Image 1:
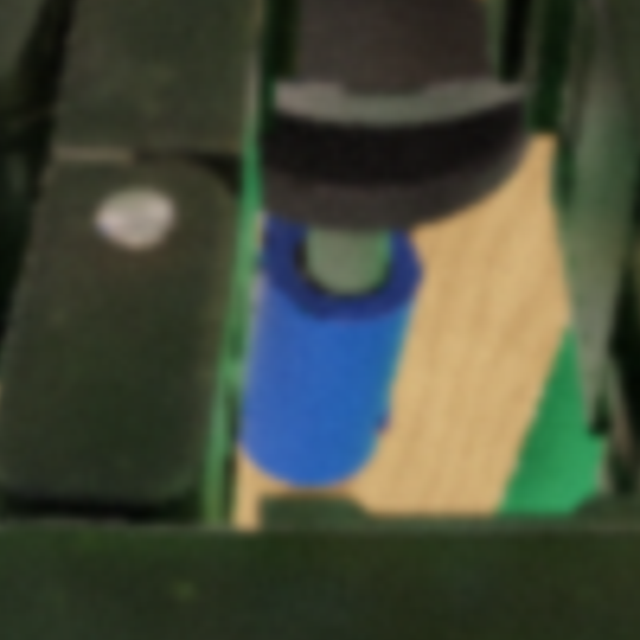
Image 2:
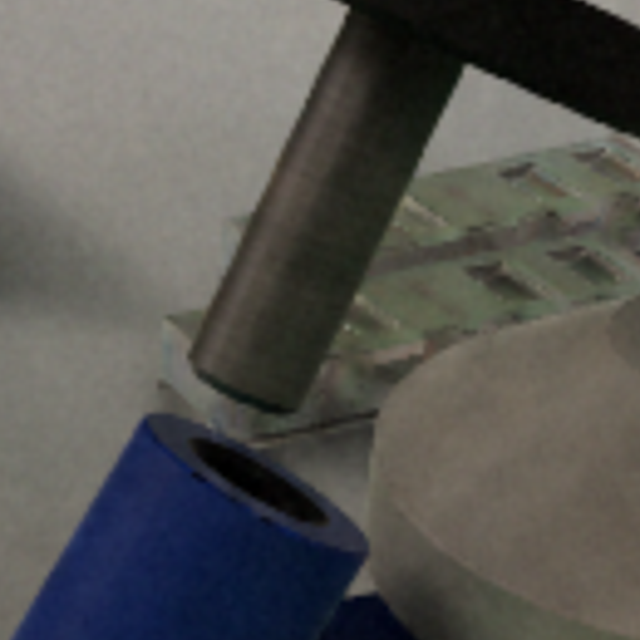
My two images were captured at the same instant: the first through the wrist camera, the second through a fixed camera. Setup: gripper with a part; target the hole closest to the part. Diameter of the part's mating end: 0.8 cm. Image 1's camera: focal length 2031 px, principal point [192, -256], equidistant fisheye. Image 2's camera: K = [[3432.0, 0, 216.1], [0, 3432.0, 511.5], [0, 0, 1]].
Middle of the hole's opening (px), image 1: [343, 262]
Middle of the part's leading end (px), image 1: [347, 267]
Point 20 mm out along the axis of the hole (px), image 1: [371, 133]
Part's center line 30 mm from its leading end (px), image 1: [361, 63]
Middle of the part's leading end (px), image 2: [238, 393]
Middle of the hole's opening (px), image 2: [258, 483]
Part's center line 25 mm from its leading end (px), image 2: [411, 28]
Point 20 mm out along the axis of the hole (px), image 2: [414, 213]
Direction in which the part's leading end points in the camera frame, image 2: [-0.42, 0.89, 0.18]
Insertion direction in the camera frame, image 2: [-0.49, 0.84, 0.23]
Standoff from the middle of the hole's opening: 5.1 mm
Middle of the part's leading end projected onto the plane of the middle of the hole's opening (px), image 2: [199, 462]
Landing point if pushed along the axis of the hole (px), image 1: [340, 298]
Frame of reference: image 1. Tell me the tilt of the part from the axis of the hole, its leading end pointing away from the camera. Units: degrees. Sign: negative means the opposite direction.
1.9
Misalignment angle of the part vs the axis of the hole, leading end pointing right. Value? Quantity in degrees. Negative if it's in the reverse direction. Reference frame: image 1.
5.3
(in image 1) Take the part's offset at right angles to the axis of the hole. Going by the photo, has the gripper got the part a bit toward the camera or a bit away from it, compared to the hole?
A bit toward the camera, 5.0 mm.
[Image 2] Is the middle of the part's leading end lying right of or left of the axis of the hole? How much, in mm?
Left, 3.9 mm
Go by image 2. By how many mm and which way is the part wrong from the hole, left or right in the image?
3.9 mm left
